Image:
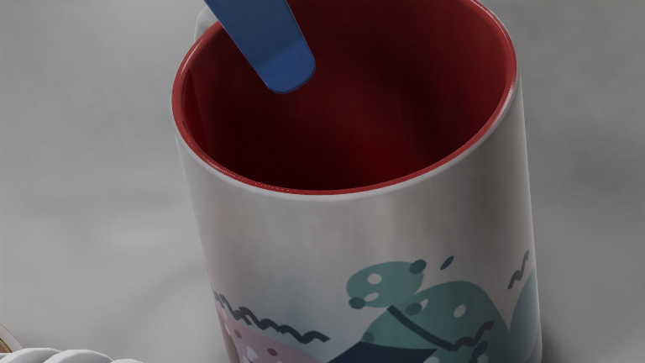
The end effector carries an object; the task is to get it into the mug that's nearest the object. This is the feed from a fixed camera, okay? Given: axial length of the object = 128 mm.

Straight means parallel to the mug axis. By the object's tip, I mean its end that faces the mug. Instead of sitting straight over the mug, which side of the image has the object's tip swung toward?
Right
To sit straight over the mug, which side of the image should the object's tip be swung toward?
Left
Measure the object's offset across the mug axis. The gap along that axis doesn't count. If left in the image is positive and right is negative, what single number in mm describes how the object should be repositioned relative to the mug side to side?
-10.9 mm
